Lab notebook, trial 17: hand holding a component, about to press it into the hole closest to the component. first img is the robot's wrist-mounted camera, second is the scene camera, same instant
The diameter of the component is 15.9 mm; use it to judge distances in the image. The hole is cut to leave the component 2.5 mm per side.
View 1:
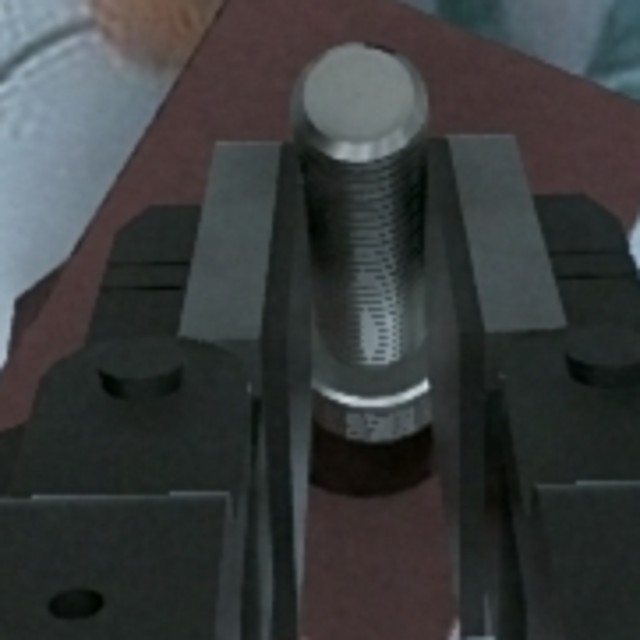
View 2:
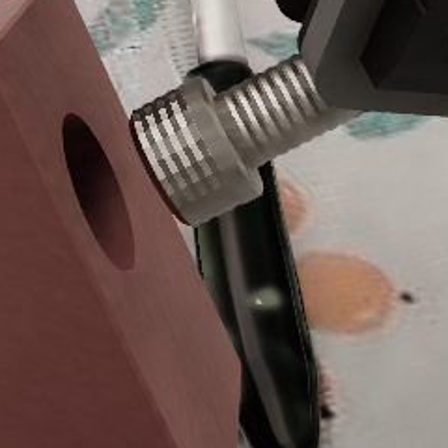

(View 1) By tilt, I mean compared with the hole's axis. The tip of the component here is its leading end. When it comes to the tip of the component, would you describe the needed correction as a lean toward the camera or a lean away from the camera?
Toward

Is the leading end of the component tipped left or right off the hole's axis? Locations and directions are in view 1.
right

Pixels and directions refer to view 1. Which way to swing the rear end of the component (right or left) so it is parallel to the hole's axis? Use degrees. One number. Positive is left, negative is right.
-5.7
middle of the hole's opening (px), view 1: [361, 395]
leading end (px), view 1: [374, 362]
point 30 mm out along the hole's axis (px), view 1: [392, 242]
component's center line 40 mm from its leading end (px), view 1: [362, 158]
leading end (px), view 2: [157, 171]
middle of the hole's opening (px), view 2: [99, 191]
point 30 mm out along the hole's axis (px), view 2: [339, 103]
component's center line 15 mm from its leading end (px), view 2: [271, 113]
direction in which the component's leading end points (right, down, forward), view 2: [-0.83, 0.46, 0.31]
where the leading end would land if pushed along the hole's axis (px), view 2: [99, 193]
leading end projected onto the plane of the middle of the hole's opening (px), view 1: [366, 398]

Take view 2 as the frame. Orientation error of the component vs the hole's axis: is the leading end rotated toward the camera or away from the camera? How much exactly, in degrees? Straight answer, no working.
toward, 2.6°

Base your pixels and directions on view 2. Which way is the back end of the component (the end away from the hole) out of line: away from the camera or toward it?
Away from the camera
